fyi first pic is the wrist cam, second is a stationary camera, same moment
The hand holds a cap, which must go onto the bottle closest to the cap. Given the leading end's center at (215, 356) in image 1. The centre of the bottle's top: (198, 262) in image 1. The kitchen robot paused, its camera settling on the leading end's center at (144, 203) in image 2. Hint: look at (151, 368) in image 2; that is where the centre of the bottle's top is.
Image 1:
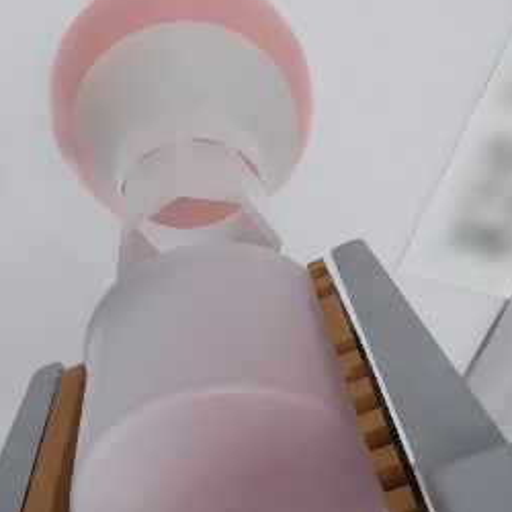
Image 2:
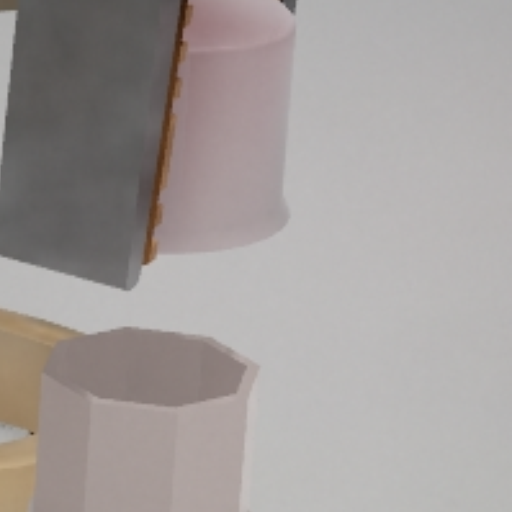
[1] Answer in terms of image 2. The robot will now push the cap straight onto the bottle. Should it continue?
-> Not yet. Move the cap 2.0 mm to the right. Then slide it straight on.

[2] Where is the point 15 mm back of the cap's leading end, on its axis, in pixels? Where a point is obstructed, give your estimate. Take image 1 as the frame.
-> (225, 453)

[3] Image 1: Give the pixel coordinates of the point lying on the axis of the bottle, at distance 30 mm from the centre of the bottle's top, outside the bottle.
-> (213, 410)

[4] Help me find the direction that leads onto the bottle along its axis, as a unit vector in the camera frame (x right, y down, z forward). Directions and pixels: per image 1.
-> [-0.04, -0.39, 0.92]

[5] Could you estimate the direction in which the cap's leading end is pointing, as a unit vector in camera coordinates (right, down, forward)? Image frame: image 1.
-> [-0.03, -0.40, 0.92]

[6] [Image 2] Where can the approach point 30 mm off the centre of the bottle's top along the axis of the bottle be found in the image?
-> (169, 109)

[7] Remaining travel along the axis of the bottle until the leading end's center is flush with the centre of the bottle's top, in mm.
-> 19.0 mm

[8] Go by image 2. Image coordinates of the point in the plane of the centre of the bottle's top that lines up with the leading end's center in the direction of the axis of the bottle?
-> (133, 365)

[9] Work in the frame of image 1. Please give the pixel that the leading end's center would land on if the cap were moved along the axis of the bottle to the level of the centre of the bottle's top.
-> (206, 272)

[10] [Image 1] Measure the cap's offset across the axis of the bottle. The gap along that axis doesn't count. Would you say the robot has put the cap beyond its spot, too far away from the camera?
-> Yes

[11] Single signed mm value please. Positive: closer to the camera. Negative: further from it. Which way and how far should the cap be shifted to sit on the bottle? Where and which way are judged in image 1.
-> 1.9
